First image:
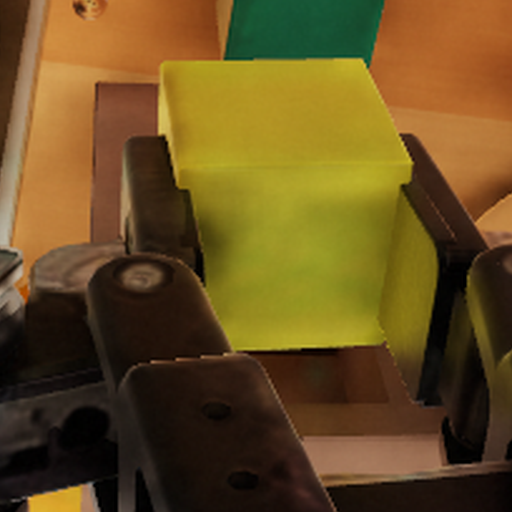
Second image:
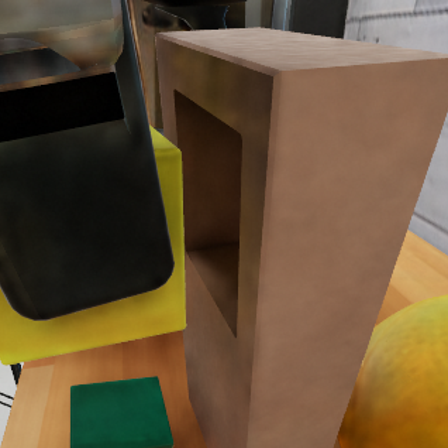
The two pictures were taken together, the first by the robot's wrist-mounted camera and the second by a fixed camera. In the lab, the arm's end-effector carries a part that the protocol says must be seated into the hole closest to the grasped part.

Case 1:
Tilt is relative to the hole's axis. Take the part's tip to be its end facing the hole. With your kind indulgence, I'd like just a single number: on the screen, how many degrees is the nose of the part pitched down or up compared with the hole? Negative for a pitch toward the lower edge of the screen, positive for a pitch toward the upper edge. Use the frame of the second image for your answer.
-2.4°

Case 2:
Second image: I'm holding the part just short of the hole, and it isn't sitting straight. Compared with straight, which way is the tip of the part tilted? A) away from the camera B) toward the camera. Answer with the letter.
A

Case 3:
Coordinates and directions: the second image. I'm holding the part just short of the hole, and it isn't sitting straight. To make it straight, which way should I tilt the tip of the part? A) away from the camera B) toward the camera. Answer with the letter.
B
